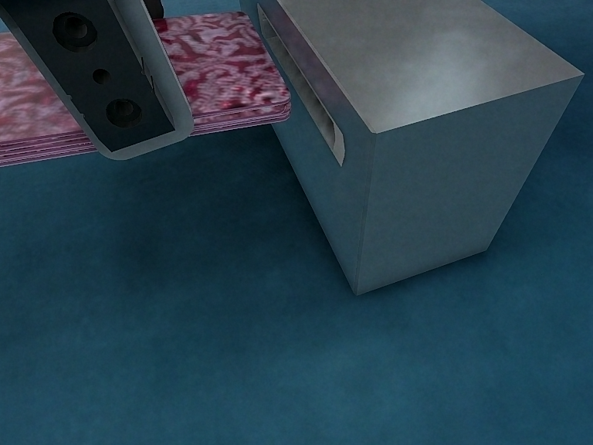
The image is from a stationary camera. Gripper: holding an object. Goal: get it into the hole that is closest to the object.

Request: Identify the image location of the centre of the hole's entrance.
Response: (293, 73)
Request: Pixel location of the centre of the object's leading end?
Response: (267, 57)
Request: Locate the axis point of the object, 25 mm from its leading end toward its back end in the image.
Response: (183, 68)
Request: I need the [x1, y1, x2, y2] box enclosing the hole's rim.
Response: [262, 11, 335, 153]
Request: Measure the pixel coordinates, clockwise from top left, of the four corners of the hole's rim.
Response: (262, 11), (335, 126), (334, 153), (265, 37)
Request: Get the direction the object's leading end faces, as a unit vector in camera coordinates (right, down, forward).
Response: [0.95, -0.21, 0.23]
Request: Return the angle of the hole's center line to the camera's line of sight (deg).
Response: 76 deg
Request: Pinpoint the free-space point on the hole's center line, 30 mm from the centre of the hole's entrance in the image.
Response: (191, 99)
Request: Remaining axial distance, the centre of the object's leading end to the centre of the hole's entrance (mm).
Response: 5 mm
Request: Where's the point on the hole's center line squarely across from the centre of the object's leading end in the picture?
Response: (278, 77)
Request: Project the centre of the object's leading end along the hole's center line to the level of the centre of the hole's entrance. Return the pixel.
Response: (281, 54)
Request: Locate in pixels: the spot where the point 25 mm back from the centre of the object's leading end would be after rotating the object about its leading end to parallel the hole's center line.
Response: (185, 77)
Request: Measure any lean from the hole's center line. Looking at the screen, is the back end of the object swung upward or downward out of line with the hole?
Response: upward
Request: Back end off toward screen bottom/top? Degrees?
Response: Toward screen top, 6°
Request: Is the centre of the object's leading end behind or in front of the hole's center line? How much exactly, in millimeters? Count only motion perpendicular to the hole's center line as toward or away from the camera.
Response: Behind, 9 mm
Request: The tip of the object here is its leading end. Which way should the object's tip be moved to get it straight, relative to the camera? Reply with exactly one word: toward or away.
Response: toward
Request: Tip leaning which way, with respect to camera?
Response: Away from the camera.
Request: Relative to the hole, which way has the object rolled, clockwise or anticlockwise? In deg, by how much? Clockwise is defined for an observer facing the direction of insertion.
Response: Anticlockwise, 2 deg
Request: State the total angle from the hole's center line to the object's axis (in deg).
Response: 6 deg
